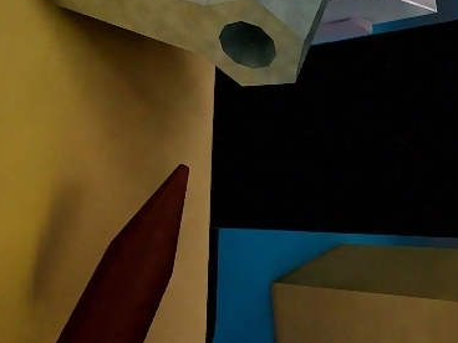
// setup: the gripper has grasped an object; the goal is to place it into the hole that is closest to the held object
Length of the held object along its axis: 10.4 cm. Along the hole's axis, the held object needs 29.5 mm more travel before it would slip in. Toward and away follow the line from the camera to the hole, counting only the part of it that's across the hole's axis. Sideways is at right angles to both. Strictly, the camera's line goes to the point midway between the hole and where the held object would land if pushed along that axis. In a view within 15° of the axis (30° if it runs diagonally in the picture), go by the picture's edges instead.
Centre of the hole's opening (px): (247, 45)
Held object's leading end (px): (183, 168)
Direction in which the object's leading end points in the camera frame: [0.27, -0.62, 0.74]
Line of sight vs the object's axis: 56 degrees
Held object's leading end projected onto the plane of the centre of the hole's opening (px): (245, 51)
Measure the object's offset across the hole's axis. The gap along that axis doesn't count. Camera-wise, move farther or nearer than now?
Nearer
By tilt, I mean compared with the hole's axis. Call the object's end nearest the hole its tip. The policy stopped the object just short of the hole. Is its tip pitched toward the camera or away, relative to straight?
Its tip is pitched away from the camera.
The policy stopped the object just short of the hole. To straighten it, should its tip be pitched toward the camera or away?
Its tip should be pitched toward the camera.
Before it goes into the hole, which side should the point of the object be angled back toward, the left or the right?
It should be angled back toward the right.
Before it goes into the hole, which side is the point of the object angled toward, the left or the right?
It's angled toward the left.
